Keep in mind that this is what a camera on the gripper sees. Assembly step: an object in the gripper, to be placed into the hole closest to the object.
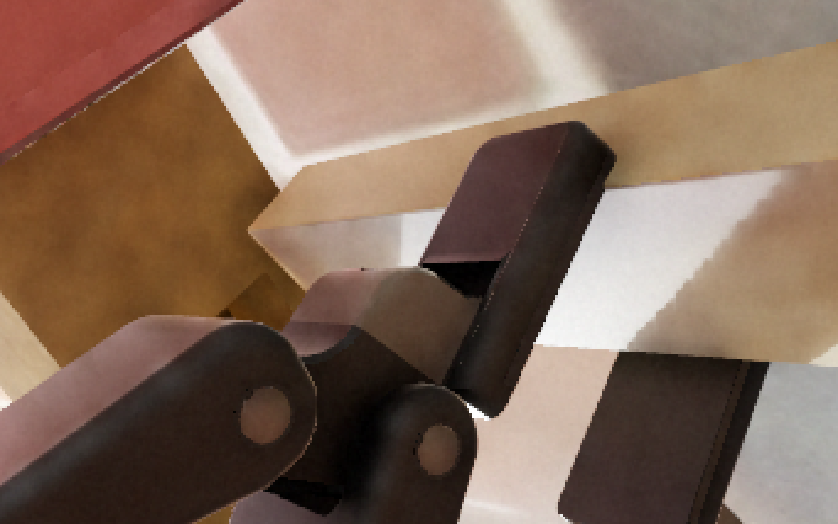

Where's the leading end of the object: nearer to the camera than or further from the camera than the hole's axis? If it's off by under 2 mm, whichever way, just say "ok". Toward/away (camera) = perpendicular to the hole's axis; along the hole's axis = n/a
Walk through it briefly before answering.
Leading end at (322, 248), hole at (272, 372)
Gap along the axis ≈ 11.9 mm
Pushed straight in, it lands at (293, 251)
Its miss has a component of 20.0 px further from the camera
Scale that way ≈ 3.63 px/mm
Offset = 20.0 / 3.63 = 5.5 mm
Final answer: further
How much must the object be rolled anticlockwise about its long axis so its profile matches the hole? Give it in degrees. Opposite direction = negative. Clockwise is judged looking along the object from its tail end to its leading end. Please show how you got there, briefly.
Across its leading end, its midline runs from (274, 197) to (368, 297)
Matched to the hole, that would run from (282, 189) to (361, 305)
So it's rolled about 9° anticlockwise
Final answer: -9
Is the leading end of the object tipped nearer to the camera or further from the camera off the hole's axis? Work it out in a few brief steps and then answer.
Leading end at (322, 248)
50 mm back along its center line: (452, 240)
If it were straight, that would be at (478, 232)
The difference has a component of 24.6 px nearer to the camera
At about 3.83 px/mm, that's 24.6 / 3.83 = 6.4 mm
Its tail end leans asin(6.4 / 50) = 7° that way, so its leading end points further from the camera
Final answer: further
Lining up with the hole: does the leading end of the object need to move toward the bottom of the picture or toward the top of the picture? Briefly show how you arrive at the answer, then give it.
Leading end at (322, 248), hole at (272, 372)
Gap along the axis ≈ 11.9 mm
Pushed straight in, it lands at (293, 251)
Its miss has a component of 119.7 px toward the top of the picture
Scale that way ≈ 4.34 px/mm
Offset = 119.7 / 4.34 = 27.6 mm
Final answer: down
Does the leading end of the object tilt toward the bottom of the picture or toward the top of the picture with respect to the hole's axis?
up
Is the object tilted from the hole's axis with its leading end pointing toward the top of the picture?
yes
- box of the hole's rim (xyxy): [184, 270, 349, 475]
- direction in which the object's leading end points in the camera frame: [-0.58, 0.11, 0.81]
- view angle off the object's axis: 28°
